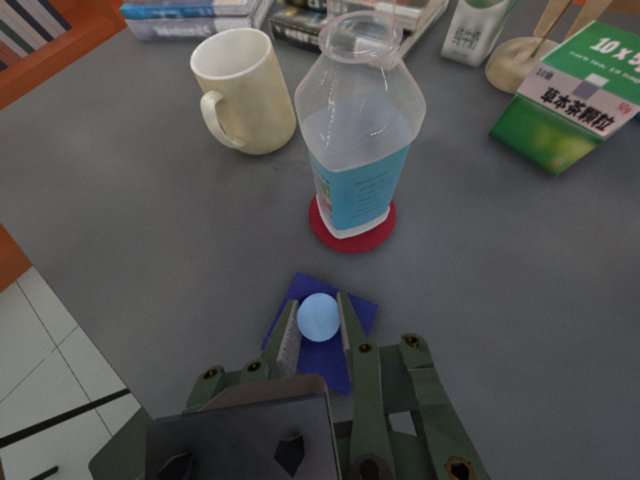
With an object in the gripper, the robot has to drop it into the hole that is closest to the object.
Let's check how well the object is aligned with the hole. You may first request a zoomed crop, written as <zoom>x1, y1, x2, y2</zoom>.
<zoom>270, 260, 380, 370</zoom>
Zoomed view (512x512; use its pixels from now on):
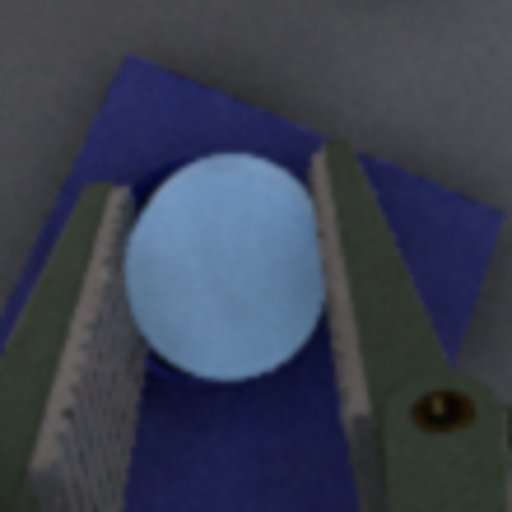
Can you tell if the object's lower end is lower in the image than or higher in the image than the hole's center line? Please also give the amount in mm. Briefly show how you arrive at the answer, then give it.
Leading end at (233, 248), hole at (200, 266)
Gap along the axis ≈ 6.7 mm
Pushed straight in, it lands at (237, 251)
Its miss has a component of 14.5 px toward the top of the picture
Scale that way ≈ 6.06 px/mm
Offset = 14.5 / 6.06 = 2.4 mm
Final answer: 2.4 mm higher
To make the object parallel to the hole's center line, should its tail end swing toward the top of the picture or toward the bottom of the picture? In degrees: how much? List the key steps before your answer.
Leading end at (233, 248)
10 mm back along its center line: (228, 262)
If it were straight, that would be at (226, 245)
The difference has a component of 17.1 px toward the bottom of the picture
At about 6.63 px/mm, that's 17.1 / 6.63 = 2.6 mm
Its tail end leans asin(2.6 / 10) = 15° that way, so its leading end points toward the top of the picture
Final answer: 15° up
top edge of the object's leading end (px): (231, 153)
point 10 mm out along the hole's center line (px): (192, 263)
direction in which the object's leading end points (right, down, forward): [0.07, 0.12, 0.99]
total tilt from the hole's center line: 15°
